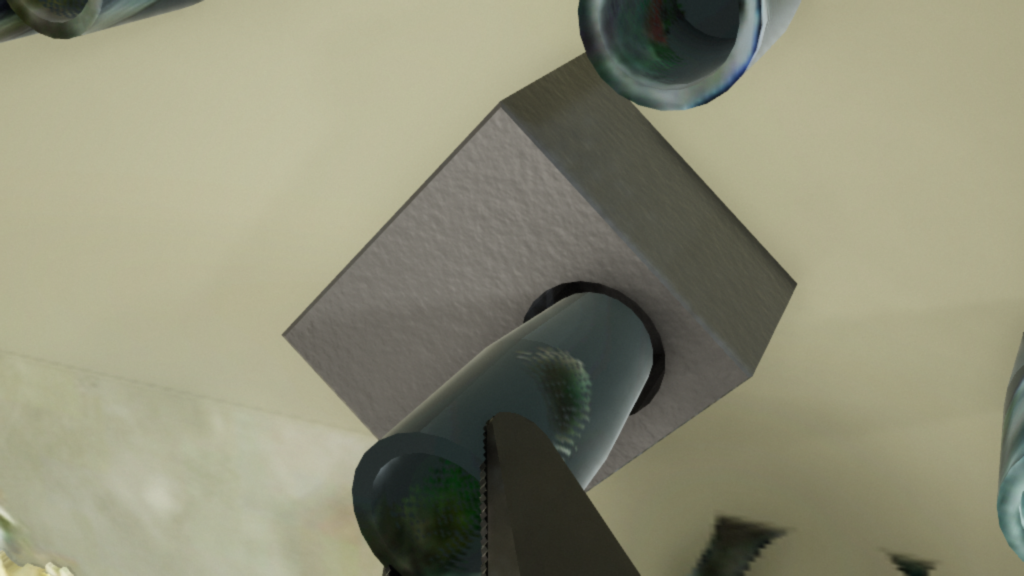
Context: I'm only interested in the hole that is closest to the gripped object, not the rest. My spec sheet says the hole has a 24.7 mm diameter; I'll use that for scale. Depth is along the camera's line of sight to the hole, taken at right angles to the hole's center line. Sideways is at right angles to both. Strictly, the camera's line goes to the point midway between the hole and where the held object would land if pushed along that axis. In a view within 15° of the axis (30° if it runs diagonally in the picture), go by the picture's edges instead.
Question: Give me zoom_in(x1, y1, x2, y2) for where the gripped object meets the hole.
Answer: zoom_in(340, 36, 880, 576)
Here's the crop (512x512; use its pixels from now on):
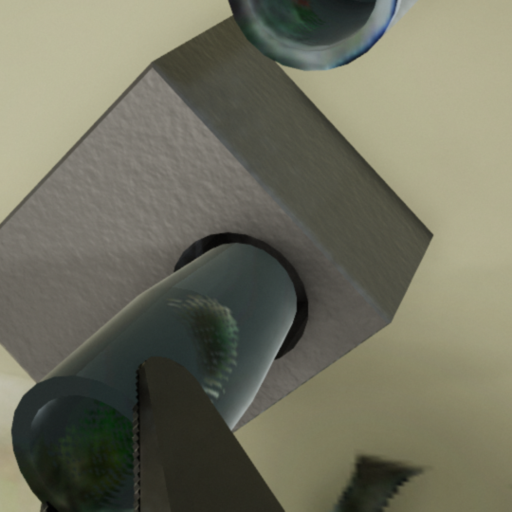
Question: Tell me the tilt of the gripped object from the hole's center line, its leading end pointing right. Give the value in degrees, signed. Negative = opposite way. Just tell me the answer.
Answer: 2
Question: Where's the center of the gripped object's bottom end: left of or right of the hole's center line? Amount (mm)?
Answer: Right, 0.2 mm
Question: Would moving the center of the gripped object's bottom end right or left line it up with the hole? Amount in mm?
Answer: Left, 0.2 mm
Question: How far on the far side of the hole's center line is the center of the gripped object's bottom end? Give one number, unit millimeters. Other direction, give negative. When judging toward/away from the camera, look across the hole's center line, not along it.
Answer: -3.4
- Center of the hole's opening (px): (238, 299)
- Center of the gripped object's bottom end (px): (243, 295)
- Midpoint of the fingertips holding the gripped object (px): (114, 409)
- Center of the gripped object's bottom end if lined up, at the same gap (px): (231, 307)
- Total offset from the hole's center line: 3.4 mm
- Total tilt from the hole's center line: 2°
